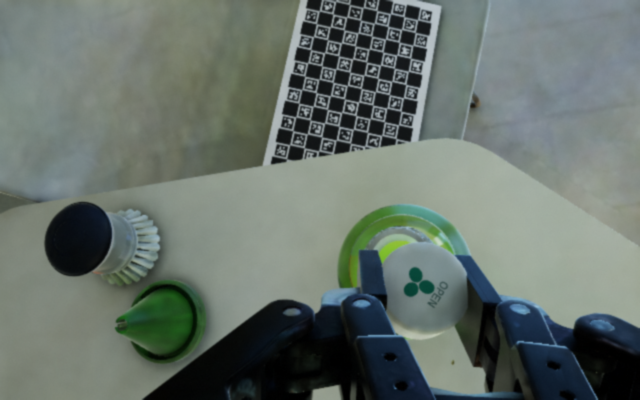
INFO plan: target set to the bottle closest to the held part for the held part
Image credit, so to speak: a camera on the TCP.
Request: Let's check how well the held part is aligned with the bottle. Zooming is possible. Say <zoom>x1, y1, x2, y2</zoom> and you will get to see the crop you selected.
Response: <zoom>290, 170, 520, 400</zoom>
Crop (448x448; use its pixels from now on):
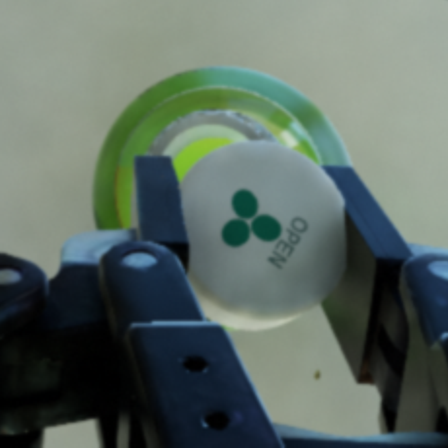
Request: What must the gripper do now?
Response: Tilt the held part's upper end 10° left and 10° down in the image, pivoting on its lower end. Shift the held part 5.6 mm left and 12.8 mm up in the image. Then slide it straight on.
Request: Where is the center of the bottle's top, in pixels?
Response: [211, 177]
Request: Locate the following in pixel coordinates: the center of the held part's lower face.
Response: [243, 244]
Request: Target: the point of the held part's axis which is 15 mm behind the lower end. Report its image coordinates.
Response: [258, 228]
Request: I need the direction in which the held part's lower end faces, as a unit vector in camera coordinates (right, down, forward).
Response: [0.02, 0.37, 0.93]
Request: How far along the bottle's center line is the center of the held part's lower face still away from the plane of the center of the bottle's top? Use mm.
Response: Can't tell exactly when looking along the axis: roughly 0 to 18 mm. A side view would settle it.
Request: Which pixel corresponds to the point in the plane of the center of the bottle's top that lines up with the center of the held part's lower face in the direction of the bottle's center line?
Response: [243, 245]
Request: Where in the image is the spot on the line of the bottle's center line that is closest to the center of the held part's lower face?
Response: [209, 174]
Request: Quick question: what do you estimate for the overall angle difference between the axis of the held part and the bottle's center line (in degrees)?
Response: 14°
